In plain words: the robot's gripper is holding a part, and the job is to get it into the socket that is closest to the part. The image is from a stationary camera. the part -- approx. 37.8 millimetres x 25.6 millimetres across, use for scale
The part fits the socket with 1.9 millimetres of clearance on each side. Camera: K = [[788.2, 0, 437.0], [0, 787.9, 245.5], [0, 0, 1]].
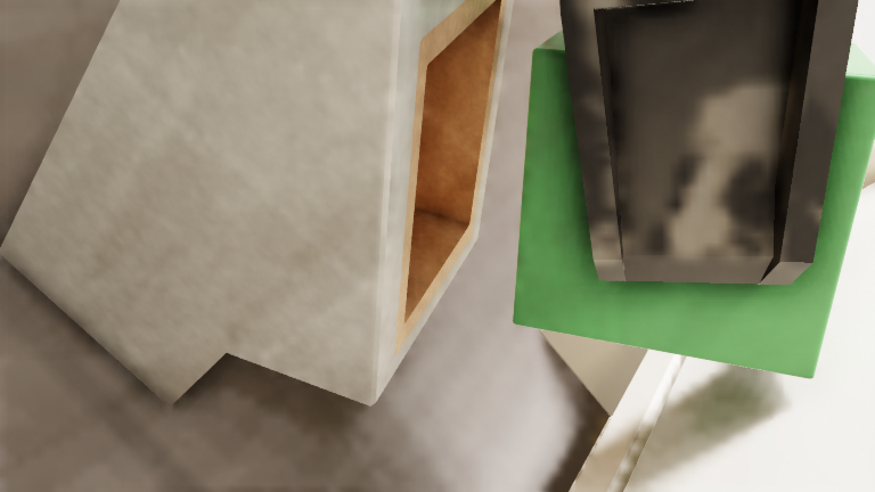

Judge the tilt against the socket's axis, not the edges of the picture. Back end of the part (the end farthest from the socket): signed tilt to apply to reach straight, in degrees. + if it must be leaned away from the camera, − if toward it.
2°

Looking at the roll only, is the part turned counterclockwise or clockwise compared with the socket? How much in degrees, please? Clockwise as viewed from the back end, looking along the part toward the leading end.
11° clockwise

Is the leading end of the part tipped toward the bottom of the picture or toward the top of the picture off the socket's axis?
down

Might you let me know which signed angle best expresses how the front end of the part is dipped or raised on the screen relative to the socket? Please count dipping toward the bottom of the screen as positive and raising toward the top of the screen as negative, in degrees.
+8°

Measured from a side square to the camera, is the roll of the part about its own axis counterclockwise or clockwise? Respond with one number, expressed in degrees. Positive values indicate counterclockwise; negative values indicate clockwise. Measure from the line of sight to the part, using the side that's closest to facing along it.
+18

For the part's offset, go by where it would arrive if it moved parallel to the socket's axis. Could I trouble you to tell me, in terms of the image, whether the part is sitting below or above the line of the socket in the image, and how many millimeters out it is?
Above, 2 mm

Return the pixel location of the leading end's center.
(541, 168)

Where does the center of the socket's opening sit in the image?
(452, 161)

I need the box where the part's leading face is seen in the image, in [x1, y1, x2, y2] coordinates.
[511, 22, 569, 325]

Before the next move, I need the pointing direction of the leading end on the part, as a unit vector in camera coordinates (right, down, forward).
[-0.95, -0.15, 0.29]

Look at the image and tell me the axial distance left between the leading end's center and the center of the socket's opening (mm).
13

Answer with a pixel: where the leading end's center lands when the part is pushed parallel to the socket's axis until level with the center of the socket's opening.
(456, 145)
